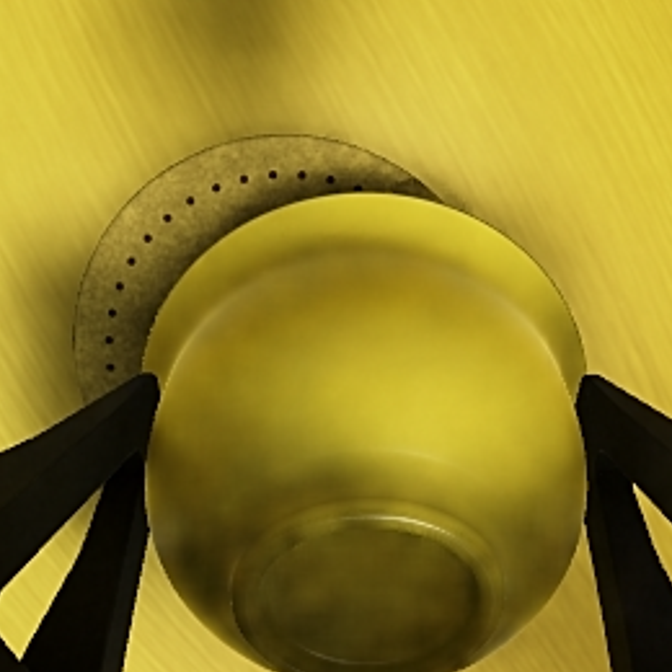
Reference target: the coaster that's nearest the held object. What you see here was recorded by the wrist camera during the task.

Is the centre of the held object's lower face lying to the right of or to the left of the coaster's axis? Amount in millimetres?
12.2 mm right

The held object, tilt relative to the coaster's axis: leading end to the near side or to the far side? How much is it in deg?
5 degrees to the near side

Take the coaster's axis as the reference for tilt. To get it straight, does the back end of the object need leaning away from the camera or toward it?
Toward the camera

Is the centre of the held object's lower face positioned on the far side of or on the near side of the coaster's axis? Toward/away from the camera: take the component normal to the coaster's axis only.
Far side
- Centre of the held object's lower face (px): (364, 417)
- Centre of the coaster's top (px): (287, 356)
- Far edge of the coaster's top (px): (340, 541)
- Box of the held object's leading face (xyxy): [143, 191, 586, 587]
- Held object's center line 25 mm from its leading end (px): (364, 483)
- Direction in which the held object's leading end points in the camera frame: [0.02, -0.10, 0.99]
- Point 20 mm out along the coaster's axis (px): (289, 383)
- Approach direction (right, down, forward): [-0.12, 0.01, 0.99]

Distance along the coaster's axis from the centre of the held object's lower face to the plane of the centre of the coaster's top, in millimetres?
Unclear from nearly end-on: roughly 12 to 27 mm. A look from the side would help.
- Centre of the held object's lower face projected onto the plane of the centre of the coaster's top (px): (356, 397)
